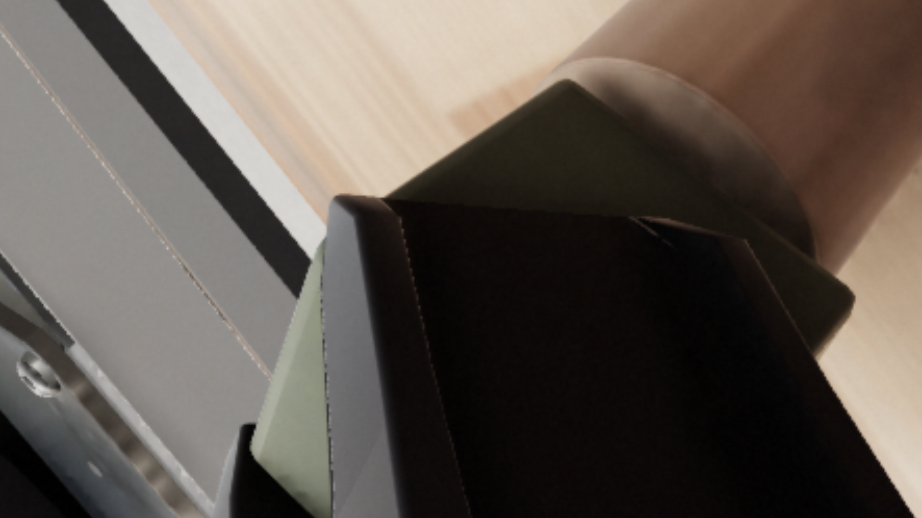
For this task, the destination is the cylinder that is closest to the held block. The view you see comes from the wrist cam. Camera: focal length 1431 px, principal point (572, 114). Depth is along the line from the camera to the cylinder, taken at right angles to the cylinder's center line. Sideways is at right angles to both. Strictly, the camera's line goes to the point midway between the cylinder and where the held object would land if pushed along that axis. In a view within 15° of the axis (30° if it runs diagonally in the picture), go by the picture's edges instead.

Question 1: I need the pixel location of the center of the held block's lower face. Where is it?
(644, 293)

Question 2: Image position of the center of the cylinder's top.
(661, 209)

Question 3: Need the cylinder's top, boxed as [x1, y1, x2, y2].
[521, 60, 818, 347]

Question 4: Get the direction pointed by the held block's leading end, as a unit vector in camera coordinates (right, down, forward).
[0.54, -0.40, 0.74]

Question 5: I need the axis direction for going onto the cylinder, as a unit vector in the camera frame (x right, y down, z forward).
[0.58, -0.56, 0.59]

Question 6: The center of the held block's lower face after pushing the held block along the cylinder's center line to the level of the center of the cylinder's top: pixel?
(681, 251)

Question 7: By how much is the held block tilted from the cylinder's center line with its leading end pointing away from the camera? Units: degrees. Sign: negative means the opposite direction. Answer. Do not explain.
12

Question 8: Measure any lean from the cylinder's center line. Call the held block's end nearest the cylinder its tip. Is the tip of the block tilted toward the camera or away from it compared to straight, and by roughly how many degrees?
Away from the camera, 12°

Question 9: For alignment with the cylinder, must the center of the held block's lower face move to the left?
yes

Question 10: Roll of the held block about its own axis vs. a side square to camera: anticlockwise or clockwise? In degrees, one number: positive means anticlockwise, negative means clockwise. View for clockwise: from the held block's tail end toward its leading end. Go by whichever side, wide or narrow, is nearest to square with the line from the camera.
11

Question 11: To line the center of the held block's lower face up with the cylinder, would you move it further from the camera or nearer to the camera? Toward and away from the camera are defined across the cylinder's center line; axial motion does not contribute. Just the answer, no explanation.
nearer
